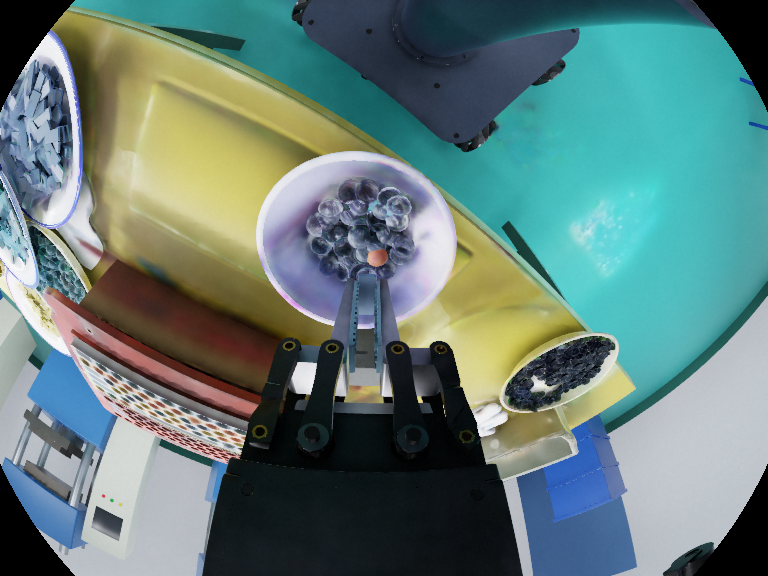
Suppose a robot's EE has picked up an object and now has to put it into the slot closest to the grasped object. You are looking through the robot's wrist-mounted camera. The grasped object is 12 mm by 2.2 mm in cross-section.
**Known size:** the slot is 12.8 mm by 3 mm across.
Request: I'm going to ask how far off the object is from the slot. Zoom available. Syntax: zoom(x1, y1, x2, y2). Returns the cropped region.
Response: zoom(310, 260, 430, 380)
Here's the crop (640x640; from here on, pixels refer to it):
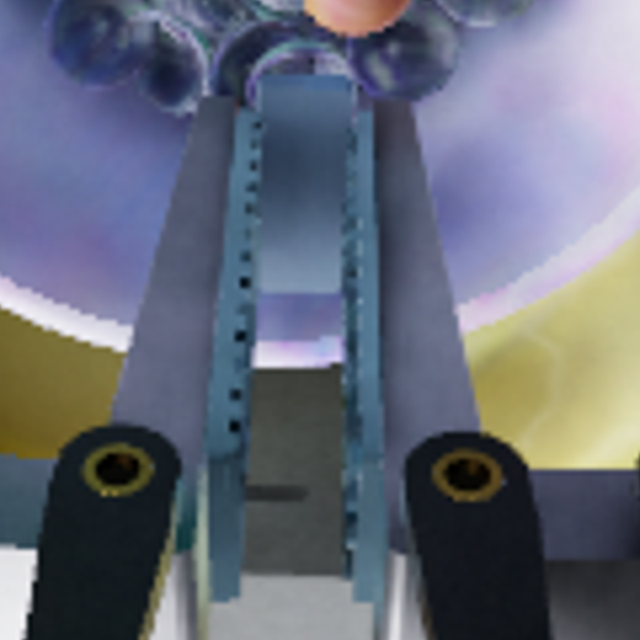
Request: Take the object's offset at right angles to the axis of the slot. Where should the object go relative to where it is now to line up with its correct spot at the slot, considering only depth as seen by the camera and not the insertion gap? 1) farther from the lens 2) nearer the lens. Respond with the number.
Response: 2
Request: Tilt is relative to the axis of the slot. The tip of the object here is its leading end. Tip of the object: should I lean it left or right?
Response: Left.
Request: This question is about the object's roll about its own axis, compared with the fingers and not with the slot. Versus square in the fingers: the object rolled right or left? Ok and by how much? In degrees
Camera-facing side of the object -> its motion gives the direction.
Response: 1.7° right
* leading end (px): [300, 289]
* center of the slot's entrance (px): [265, 493]
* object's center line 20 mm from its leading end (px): [303, 173]
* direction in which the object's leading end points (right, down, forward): [-0.06, 0.78, 0.62]
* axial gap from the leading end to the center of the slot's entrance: 40 mm
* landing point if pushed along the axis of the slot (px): [281, 473]
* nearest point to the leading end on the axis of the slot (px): [281, 309]
